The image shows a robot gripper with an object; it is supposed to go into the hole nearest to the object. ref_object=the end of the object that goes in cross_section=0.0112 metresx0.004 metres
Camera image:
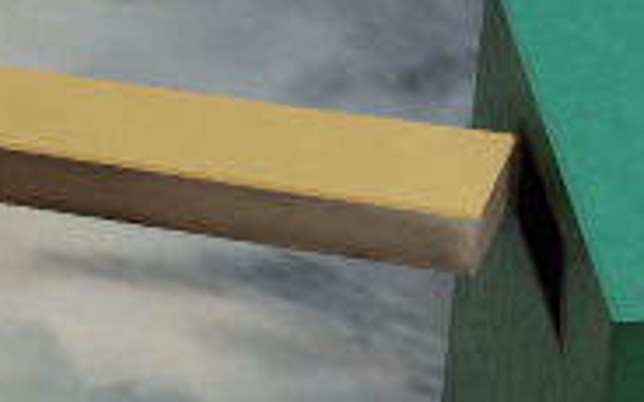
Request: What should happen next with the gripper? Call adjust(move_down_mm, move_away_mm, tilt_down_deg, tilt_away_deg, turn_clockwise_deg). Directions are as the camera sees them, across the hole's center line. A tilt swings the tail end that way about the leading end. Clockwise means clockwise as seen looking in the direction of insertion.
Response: adjust(2.3, 0.4, 11, -27, 3)
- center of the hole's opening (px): [541, 235]
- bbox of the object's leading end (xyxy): [474, 136, 520, 272]
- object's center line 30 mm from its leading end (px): [72, 146]
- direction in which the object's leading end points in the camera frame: [0.96, 0.12, -0.26]
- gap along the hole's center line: 3.1 mm
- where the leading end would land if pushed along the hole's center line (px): [540, 201]
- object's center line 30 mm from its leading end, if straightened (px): [54, 233]
